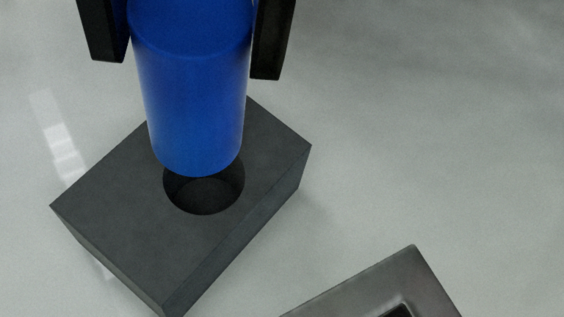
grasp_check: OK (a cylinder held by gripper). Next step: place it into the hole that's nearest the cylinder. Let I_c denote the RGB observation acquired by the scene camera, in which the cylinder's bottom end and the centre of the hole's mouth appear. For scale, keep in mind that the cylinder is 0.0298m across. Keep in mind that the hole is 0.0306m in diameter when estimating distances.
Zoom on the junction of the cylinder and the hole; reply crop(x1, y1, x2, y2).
crop(60, 0, 350, 290)
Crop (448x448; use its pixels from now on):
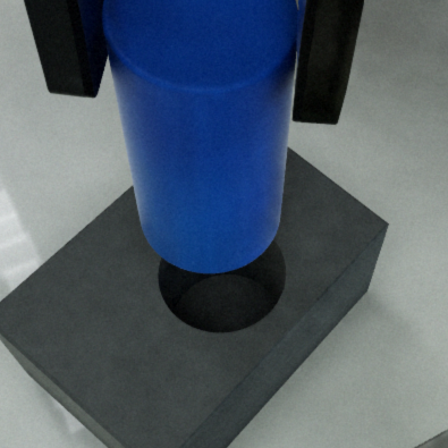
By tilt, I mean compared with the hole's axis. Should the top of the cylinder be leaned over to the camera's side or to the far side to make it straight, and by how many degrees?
To the camera's side, 2 degrees.
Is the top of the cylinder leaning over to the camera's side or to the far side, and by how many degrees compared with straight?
To the far side, 2 degrees.
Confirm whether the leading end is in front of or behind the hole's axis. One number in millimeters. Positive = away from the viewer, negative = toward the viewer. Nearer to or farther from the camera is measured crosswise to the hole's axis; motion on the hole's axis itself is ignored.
2.6
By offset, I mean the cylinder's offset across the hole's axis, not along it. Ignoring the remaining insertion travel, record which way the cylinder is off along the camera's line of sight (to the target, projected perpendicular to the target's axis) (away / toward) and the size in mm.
Away, 2.6 mm
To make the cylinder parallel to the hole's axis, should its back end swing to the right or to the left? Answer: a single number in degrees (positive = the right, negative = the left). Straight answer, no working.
-2
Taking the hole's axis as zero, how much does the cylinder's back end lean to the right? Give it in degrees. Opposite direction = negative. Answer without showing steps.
2
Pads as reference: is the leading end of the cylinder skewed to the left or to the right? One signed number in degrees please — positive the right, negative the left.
0
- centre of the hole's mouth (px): [222, 272]
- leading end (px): [211, 212]
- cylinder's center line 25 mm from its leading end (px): [208, 146]
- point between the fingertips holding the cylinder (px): [201, 66]
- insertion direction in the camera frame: [-0.10, 0.43, 0.90]
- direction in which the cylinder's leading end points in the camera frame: [-0.12, 0.46, 0.88]
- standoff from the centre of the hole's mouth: 26.3 mm
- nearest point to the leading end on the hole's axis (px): [218, 222]
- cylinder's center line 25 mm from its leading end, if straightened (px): [205, 149]
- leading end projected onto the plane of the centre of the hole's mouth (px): [215, 263]
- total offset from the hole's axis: 3.0 mm
